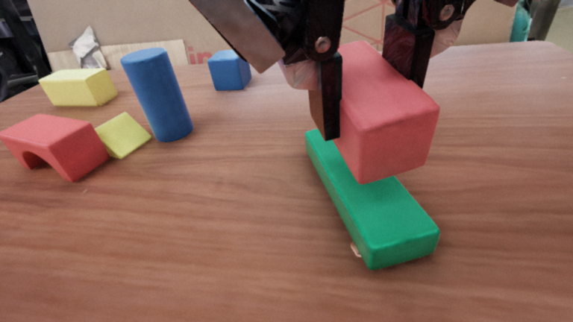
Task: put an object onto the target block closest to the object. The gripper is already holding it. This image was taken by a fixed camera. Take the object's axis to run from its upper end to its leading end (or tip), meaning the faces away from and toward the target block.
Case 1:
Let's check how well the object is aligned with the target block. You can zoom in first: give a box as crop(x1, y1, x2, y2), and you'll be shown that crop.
crop(210, 2, 530, 322)
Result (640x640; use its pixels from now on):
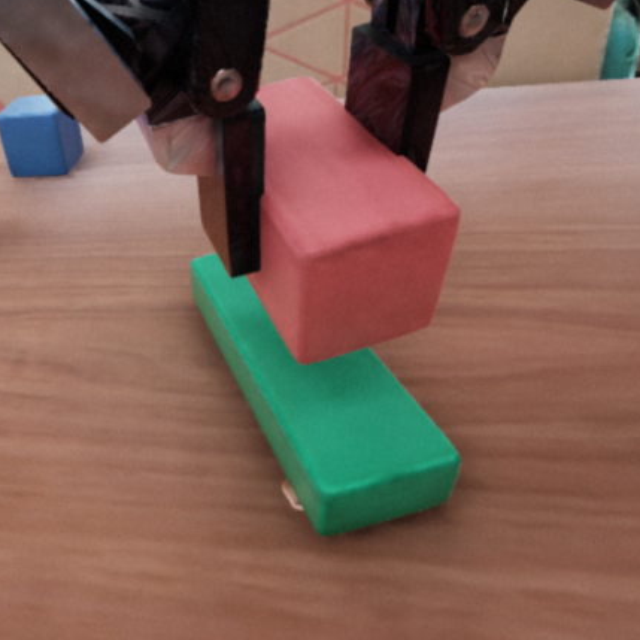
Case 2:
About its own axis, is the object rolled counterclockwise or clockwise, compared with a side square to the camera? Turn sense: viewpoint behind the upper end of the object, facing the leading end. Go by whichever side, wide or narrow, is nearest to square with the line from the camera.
Counterclockwise
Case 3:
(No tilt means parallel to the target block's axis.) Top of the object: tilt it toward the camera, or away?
Away
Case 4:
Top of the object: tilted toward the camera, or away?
Toward
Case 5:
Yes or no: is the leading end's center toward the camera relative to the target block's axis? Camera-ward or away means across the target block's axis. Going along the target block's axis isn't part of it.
No
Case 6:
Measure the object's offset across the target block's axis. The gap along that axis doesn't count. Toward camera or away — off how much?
5.5 mm away from the camera.
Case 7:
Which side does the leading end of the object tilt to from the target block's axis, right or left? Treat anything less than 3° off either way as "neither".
neither
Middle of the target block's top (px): x=294, y=333
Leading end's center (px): x=302, y=259
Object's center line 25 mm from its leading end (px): x=306, y=166
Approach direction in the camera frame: [0.12, 0.80, 0.59]
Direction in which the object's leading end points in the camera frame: [0.15, 0.69, 0.71]
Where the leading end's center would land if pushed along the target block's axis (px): x=300, y=319
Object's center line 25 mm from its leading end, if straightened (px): x=305, y=157
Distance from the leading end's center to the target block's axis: 5.7 mm
